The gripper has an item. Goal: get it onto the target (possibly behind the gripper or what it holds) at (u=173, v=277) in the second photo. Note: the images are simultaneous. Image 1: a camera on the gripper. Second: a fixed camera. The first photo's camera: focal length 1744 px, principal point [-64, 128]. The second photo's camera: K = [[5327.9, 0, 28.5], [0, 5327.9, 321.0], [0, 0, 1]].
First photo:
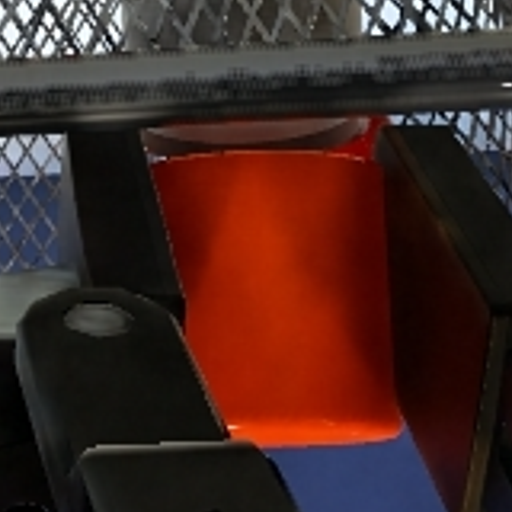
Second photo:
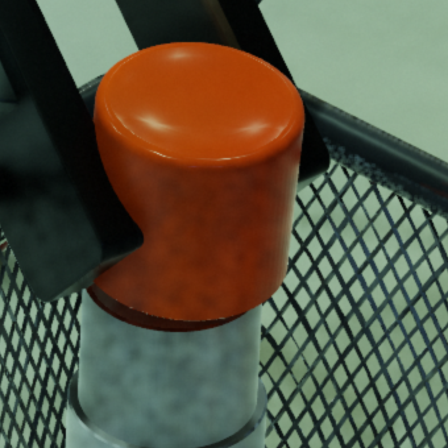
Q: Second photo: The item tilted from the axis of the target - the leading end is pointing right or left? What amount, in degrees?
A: Left, 3°
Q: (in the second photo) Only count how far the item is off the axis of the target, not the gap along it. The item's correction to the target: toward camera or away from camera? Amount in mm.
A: Away from camera, 1 mm.
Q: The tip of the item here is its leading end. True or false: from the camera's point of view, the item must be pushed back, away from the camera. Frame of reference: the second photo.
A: True
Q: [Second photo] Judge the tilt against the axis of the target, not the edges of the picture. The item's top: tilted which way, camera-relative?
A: Toward the camera.
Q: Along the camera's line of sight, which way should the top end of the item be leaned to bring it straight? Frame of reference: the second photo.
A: Away from the camera
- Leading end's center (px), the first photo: [246, 179]
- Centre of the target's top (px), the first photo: [245, 132]
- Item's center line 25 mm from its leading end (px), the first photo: [258, 437]
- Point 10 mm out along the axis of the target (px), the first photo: [250, 231]
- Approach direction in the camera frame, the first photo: [0.01, -0.96, 0.30]
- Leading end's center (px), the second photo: [183, 256]
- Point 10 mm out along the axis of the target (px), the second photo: [176, 215]
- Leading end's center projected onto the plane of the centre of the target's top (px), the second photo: [182, 283]
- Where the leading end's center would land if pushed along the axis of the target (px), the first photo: [244, 137]
